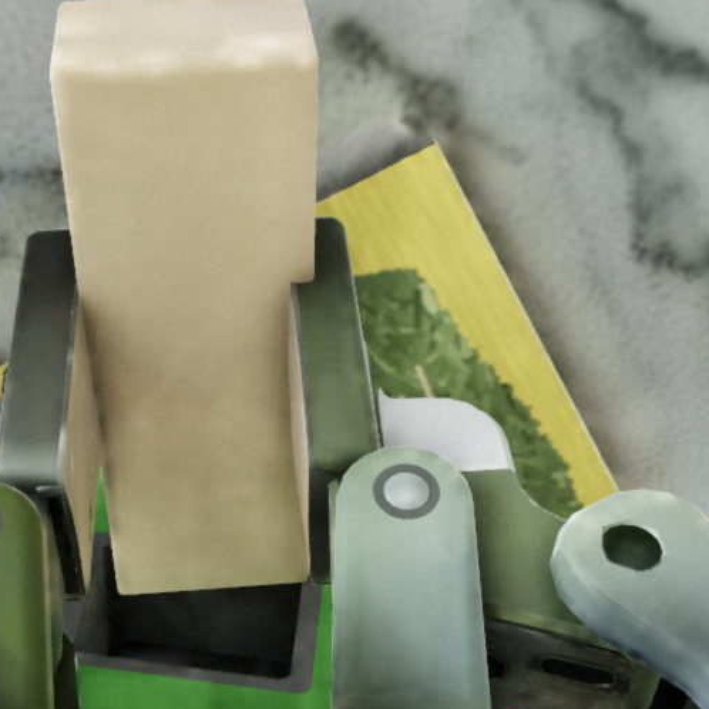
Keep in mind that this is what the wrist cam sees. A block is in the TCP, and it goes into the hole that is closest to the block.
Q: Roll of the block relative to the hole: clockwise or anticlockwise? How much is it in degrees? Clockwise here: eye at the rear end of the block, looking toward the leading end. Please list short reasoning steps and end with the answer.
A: Across its leading end, its midline runs from [118, 553] to [303, 540]
Matched to the hole, that would run from [121, 539] to [303, 554]
So it's rolled about 12° anticlockwise
=> 12 degrees anticlockwise
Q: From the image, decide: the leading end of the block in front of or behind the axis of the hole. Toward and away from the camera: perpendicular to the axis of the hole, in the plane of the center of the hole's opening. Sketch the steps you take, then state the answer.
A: Leading end at [211, 546], hole at [191, 607]
Gap along the axis ≈ 10.0 mm
Pushed straight in, it lands at [211, 595]
Its miss has a component of 11.8 px away from the viewer
Scale that way ≈ 5.67 px/mm
Offset = 11.8 / 5.67 = 2.1 mm
=> Behind
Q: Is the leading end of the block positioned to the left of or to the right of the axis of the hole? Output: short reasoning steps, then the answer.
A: Leading end at [211, 546], hole at [191, 607]
Gap along the axis ≈ 10.0 mm
Pushed straight in, it lands at [211, 595]
Its miss has a component of 19.6 px to the right
Scale that way ≈ 7.2 px/mm
Offset = 19.6 / 7.2 = 2.7 mm
=> Right
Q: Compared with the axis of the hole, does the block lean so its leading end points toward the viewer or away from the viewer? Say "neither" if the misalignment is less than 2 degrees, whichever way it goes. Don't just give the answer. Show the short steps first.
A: If it were straight, the block would be seen about 42° from end-on
It's seen about 41° from end-on
Its rear end leans 42 - 41 = 1° toward the viewer, so its leading end points away from the viewer
=> neither
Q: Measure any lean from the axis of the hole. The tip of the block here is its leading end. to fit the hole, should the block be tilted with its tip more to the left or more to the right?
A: left
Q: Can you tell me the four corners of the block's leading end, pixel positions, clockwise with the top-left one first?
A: [120, 511], [299, 499], [308, 584], [116, 598]
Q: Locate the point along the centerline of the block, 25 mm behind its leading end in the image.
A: [198, 410]
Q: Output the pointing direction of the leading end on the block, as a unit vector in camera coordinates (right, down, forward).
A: [0.03, 0.78, 0.63]
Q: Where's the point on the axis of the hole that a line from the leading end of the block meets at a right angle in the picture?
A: [191, 559]
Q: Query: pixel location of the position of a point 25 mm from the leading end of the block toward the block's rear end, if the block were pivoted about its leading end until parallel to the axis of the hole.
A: [211, 407]
